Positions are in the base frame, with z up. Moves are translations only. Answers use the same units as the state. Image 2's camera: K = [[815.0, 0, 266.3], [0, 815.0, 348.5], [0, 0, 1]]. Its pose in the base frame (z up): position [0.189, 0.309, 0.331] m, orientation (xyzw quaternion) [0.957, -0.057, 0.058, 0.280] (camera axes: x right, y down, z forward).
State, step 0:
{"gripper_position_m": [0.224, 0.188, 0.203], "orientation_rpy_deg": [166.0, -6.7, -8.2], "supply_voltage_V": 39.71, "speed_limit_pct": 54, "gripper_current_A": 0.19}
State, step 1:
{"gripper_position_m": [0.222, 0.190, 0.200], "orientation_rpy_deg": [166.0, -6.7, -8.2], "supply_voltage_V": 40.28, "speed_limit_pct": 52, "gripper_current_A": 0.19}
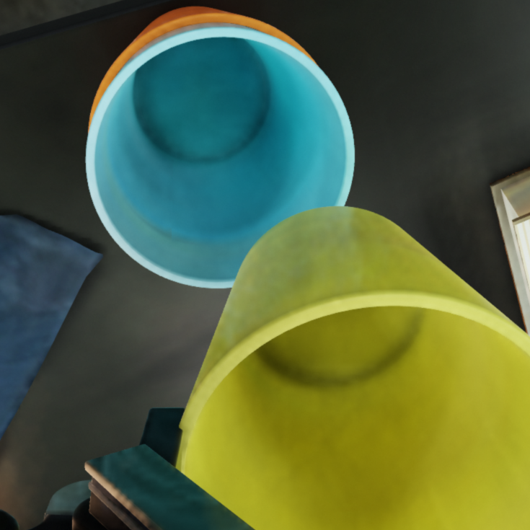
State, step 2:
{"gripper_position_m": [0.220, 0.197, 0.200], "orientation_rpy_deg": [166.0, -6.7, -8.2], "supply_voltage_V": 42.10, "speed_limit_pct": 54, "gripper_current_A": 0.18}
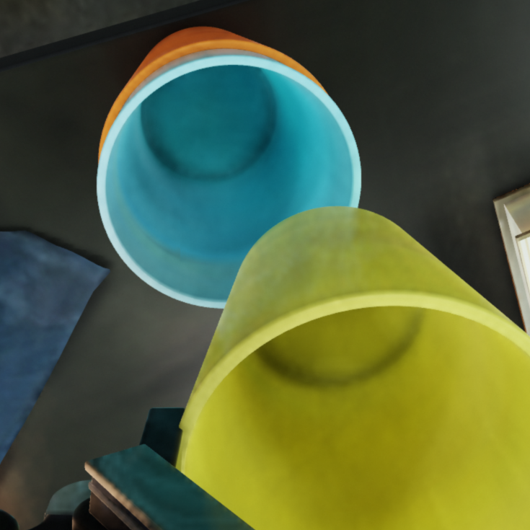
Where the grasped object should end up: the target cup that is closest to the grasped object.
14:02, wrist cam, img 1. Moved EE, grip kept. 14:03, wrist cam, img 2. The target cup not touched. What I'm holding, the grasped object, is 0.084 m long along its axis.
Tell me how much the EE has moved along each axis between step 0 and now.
[-0.004, 0.009, -0.003]
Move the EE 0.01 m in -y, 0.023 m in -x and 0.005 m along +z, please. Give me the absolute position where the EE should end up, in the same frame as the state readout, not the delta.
[0.197, 0.187, 0.205]
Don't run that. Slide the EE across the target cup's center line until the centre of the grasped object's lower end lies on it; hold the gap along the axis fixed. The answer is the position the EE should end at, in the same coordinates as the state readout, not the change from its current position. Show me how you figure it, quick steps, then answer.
Now at [0.220, 0.197, 0.200]
Move by [-0.023, 0.023, 0.000]
x: 0.220 - 0.023 = 0.197
y: 0.197 + 0.023 = 0.220
z: 0.200 + 0.000 = 0.200
Final answer: [0.197, 0.220, 0.200]
